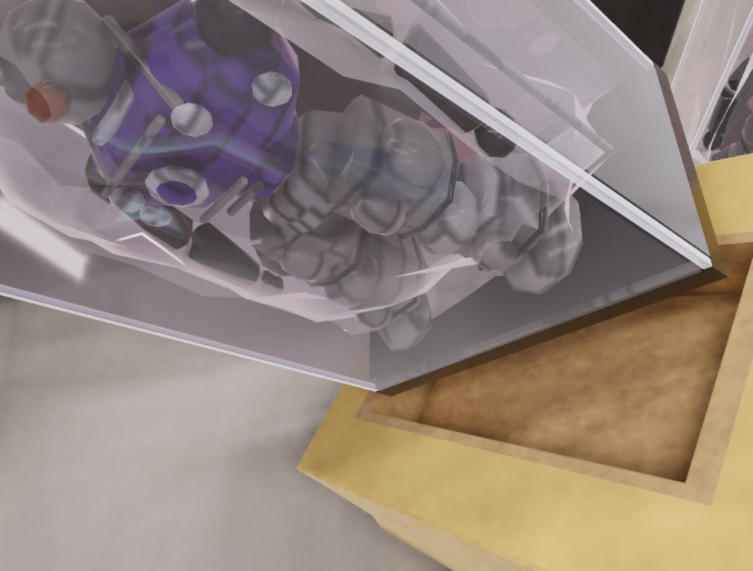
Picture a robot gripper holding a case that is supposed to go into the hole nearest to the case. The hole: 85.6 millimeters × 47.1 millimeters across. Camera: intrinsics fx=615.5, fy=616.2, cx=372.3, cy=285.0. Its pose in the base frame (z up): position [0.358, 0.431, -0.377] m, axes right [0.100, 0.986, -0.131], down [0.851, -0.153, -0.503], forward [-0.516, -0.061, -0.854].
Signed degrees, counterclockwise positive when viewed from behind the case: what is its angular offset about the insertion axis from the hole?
+20
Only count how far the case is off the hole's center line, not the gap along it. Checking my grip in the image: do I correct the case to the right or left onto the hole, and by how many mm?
Left, 11.4 mm
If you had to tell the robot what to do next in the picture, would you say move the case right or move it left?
I'd say move it left.
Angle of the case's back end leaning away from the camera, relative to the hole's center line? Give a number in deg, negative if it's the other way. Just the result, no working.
-12
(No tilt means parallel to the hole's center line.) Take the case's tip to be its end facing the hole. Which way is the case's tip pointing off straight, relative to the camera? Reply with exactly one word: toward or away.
away
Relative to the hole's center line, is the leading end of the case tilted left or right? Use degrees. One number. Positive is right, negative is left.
14
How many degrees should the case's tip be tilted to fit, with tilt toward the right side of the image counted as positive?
-14°
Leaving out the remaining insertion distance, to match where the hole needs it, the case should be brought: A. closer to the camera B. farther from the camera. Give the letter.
A
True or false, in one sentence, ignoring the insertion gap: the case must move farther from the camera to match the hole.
False, it must not move farther from the camera.
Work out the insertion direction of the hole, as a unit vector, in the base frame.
[0.34, 0.55, -0.76]
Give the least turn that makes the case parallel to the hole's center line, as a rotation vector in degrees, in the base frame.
[-7, -13, -12]
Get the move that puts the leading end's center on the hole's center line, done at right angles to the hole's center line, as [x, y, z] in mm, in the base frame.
[14.8, -6.8, 1.6]
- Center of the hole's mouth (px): (525, 343)
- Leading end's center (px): (511, 256)
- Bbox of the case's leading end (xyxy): [388, 74, 728, 396]
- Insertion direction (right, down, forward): [0.68, 0.59, 0.44]
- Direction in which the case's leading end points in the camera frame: [0.77, 0.29, 0.57]
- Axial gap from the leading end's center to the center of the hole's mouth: 11.6 mm
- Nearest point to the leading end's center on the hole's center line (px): (494, 313)
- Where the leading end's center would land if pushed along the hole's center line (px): (539, 285)
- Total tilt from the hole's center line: 19°
